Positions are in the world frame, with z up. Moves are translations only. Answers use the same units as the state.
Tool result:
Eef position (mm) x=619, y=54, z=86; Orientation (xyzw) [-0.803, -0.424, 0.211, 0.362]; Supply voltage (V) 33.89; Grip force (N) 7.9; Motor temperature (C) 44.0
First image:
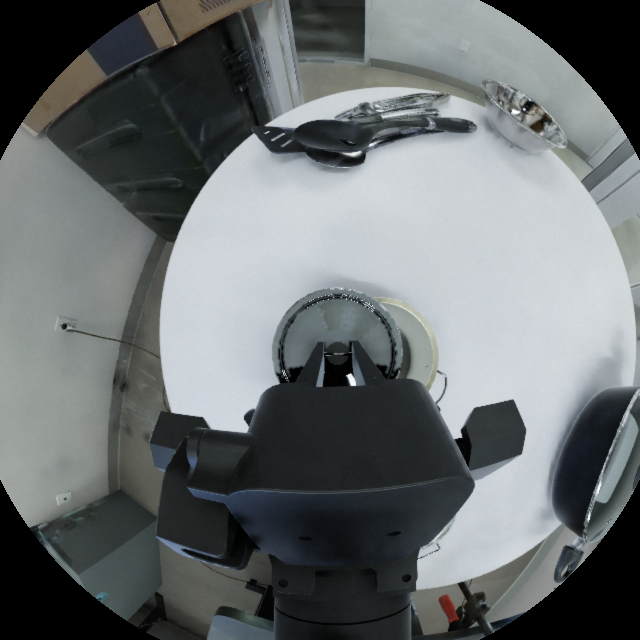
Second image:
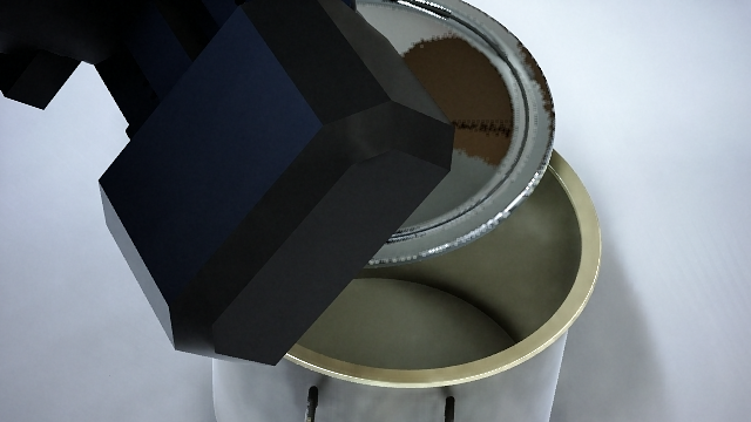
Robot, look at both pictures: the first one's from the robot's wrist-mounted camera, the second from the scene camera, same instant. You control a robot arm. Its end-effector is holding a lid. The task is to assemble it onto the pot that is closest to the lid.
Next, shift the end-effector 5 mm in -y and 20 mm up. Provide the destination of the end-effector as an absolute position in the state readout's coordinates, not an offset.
x=619, y=49, z=106
